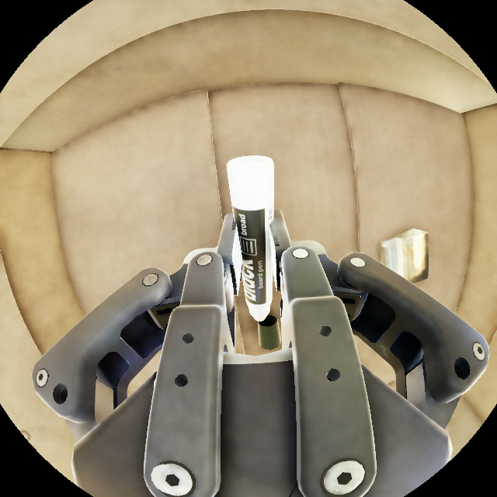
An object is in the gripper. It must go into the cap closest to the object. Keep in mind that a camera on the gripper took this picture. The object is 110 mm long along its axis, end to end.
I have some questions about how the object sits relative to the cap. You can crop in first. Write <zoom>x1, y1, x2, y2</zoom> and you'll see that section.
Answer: <zoom>210, 260, 320, 370</zoom>
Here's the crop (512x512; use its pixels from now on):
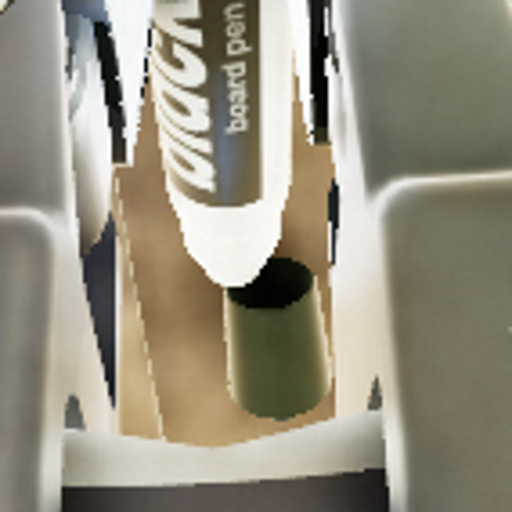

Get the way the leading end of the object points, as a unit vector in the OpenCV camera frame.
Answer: [0.07, 0.77, 0.63]

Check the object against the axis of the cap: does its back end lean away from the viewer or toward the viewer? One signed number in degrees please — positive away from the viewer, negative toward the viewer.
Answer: -25

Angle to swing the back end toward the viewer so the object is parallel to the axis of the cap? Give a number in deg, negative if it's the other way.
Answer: -25

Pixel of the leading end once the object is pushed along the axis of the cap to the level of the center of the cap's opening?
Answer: [237, 298]

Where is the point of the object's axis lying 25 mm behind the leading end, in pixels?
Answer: [228, 172]

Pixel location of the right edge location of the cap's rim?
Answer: [313, 277]

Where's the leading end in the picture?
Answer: [233, 265]

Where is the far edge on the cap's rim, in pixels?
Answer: [265, 259]

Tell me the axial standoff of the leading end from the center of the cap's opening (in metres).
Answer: 0.0067

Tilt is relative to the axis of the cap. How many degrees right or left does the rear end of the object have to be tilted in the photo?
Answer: 3° left.

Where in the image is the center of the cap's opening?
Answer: [269, 283]

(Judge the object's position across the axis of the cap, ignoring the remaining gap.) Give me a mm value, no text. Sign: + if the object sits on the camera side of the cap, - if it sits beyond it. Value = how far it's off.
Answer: 3.1

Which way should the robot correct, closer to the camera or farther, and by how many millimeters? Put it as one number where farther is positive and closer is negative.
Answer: +3.1 mm
